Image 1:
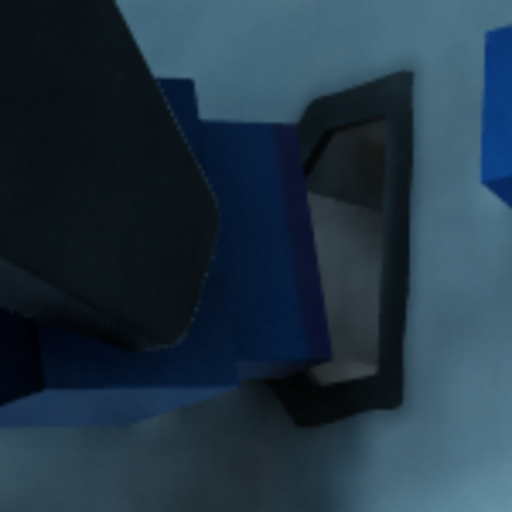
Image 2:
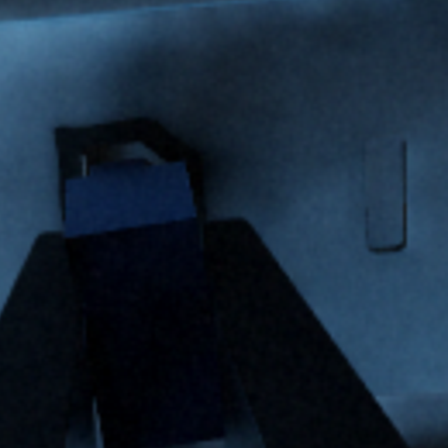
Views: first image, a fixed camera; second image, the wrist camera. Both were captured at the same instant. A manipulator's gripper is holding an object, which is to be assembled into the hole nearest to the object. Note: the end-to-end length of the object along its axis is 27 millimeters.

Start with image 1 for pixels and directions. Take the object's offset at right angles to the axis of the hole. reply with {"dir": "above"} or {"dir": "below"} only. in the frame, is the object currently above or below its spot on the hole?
{"dir": "below"}

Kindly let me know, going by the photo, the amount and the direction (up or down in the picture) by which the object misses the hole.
Down, 1.0 mm

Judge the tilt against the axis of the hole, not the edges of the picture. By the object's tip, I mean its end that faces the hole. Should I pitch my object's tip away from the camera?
No.

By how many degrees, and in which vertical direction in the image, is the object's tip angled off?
10° up

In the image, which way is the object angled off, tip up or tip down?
Tip up
